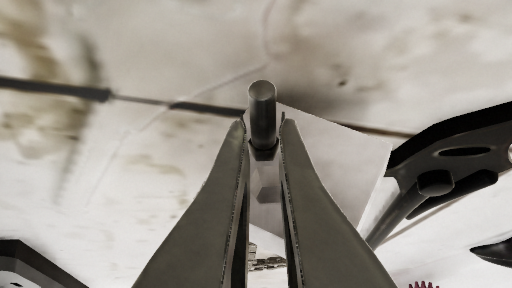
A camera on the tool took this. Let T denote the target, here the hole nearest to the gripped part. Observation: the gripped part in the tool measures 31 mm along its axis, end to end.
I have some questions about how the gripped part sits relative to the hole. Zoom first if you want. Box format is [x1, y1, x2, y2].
[210, 40, 380, 210]
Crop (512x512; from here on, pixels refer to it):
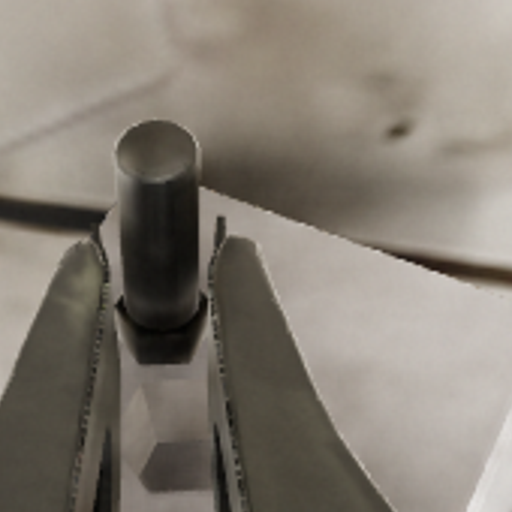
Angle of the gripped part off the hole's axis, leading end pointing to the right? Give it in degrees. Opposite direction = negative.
-6
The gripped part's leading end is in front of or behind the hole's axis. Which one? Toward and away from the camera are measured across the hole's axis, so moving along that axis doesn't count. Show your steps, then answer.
Leading end at (163, 333), hole at (180, 434)
Gap along the axis ≈ 14.9 mm
Pushed straight in, it lands at (175, 389)
Its miss has a component of 44.6 px away from the viewer
Scale that way ≈ 7.35 px/mm
Offset = 44.6 / 7.35 = 6.1 mm
Answer: behind
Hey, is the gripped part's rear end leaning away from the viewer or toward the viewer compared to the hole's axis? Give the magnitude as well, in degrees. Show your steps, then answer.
Leading end at (163, 333)
30 mm back along its center line: (156, 157)
If it were straight, that would be at (131, 188)
The difference has a component of 26.8 px away from the viewer
At about 8.46 px/mm, that's 26.8 / 8.46 = 3.2 mm
Its rear end leans asin(3.2 / 30) = 6° that way, so its leading end points toward the viewer
Answer: away, 6°
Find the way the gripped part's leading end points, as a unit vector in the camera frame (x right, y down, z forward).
[0.04, 0.59, 0.81]
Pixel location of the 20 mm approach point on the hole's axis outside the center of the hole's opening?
(163, 360)
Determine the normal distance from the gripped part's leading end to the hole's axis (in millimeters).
6.1 mm
